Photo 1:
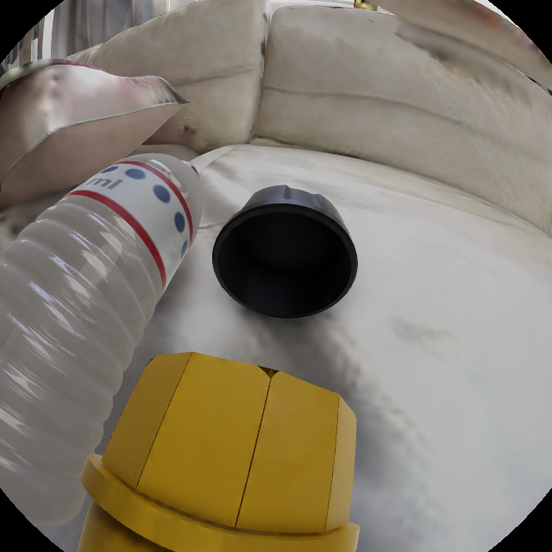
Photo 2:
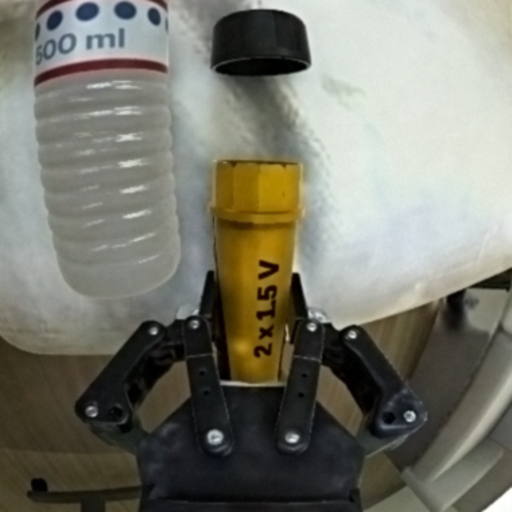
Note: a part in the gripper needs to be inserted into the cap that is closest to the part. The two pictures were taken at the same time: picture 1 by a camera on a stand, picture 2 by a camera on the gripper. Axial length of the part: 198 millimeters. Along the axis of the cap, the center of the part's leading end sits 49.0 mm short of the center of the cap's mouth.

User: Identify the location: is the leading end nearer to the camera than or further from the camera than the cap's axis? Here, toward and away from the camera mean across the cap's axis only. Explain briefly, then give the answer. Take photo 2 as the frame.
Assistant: Photo 2: leading end at [257, 162], cap at [260, 68]
Photo 1: leading end at [245, 411], cap at [283, 273]
Let g be the gap along the axis, d the offset away from photo 2's camera, and s the offset to the right in photo 2
s ≈ -3.5 mm
In photo 2 it looks 47.2 mm out along the axis: 0.98 g + 0.2 d = 47.2
In photo 1 it looks 30.2 mm out along the axis: 0.66 g + 0.71 d - 0.26 s = 30.2
Solving: g = 49.0 mm, d = -4.3 mm
=> Nearer

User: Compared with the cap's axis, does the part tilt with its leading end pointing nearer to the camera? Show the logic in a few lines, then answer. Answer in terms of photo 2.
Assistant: If it were straight, the part would be seen about 96° from end-on
It's seen about 92° from end-on
Its tail end leans 96 - 92 = 4° nearer to the camera, so its leading end points further from the camera
=> No

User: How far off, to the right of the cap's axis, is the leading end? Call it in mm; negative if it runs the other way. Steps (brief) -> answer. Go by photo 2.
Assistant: Leading end at [257, 162], cap at [260, 68]
Gap along the axis ≈ 49.0 mm
Pushed straight in, it lands at [253, 66]
Its miss has a component of 6.9 px to the left
Scale that way ≈ 1.98 px/mm
Offset = 6.9 / 1.98 = 3.5 mm
=> -3.5
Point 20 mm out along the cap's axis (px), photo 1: [278, 318]
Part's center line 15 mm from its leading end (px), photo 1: [228, 475]
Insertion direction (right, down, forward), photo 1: [0.09, -0.66, 0.74]
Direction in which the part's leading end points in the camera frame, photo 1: [0.18, -0.62, 0.76]
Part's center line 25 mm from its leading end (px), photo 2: [256, 210]
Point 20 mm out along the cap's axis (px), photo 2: [262, 105]
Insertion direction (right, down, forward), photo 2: [-0.04, -0.96, -0.27]
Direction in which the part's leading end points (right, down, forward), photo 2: [0.03, -0.98, -0.21]
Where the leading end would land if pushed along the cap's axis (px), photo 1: [270, 265]

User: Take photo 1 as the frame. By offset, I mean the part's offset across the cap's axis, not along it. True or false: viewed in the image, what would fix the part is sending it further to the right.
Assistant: True

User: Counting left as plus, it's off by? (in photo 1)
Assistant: 4.8 mm

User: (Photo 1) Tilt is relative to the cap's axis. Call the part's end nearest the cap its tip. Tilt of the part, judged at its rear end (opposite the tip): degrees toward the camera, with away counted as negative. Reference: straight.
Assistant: 2°
